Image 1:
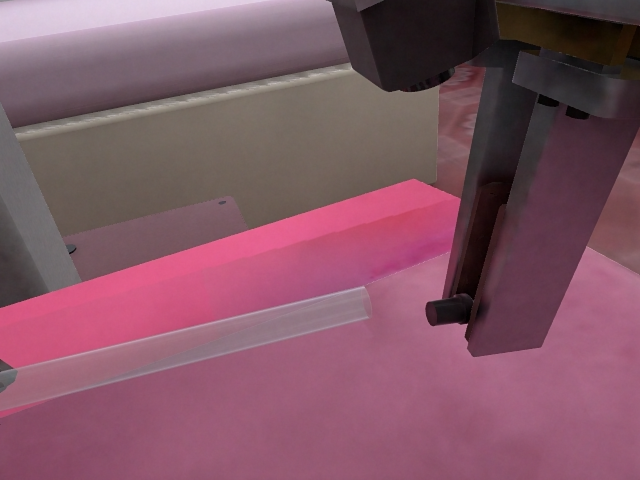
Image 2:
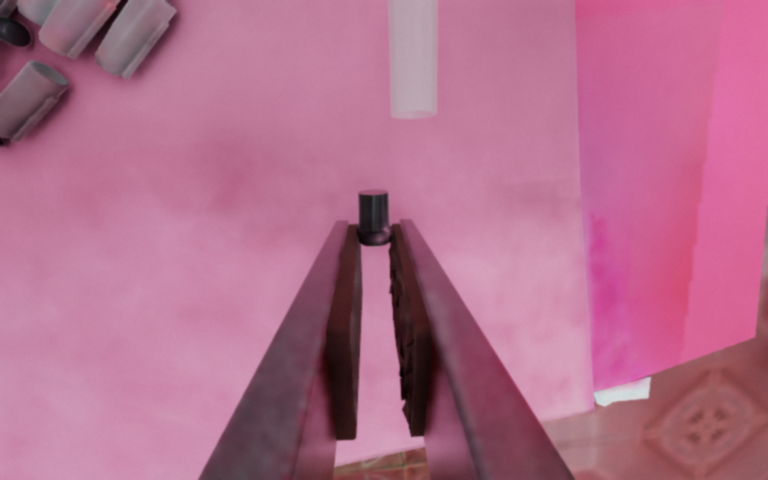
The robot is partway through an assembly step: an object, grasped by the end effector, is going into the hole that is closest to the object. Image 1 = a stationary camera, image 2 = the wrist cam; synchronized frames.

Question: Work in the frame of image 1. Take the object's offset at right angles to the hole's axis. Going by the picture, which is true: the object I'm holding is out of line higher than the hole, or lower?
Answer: lower
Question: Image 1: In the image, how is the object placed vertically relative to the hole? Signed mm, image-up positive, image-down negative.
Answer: -7.6 mm
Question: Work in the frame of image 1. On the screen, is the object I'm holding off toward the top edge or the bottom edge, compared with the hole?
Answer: bottom
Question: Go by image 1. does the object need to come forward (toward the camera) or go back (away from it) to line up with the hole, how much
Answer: back, 5.5 mm
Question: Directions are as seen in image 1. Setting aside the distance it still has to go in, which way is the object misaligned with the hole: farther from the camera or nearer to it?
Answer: Nearer
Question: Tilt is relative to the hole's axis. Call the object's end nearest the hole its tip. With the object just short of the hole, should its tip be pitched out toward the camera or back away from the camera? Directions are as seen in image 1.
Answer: Back away from the camera
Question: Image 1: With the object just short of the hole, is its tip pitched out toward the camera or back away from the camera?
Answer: Out toward the camera
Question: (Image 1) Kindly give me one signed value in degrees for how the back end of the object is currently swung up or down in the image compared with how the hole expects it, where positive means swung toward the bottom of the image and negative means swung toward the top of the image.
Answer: +5.0°
